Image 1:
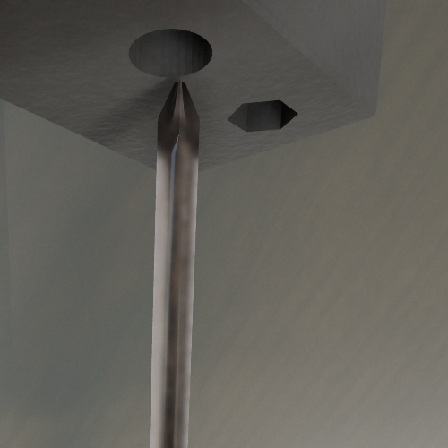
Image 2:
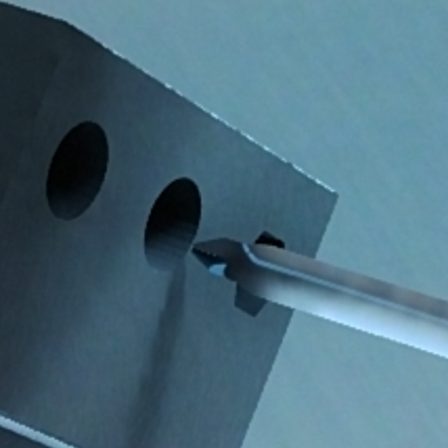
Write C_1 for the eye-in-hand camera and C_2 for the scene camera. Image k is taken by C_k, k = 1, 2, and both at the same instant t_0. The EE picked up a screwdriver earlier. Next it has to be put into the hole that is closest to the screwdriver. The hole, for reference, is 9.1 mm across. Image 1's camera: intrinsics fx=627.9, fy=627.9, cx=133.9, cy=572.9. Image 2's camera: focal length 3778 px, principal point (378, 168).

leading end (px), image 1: (179, 82)
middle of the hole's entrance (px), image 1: (170, 54)
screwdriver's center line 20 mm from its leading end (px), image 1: (174, 272)
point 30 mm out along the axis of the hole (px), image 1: (162, 345)
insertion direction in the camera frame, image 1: [0.02, -0.97, -0.23]
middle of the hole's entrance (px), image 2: (172, 224)
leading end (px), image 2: (194, 248)
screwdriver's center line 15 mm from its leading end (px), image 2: (328, 291)
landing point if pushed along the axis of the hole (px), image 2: (183, 244)
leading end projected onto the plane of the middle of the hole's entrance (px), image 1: (180, 70)
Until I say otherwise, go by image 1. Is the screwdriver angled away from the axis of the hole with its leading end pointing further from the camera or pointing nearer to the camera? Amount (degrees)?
1° further
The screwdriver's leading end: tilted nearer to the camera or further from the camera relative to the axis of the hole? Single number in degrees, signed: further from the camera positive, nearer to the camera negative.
1
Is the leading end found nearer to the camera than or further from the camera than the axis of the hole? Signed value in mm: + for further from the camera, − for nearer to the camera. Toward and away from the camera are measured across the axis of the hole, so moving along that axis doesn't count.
3.1
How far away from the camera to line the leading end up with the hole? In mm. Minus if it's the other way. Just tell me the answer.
-3.1
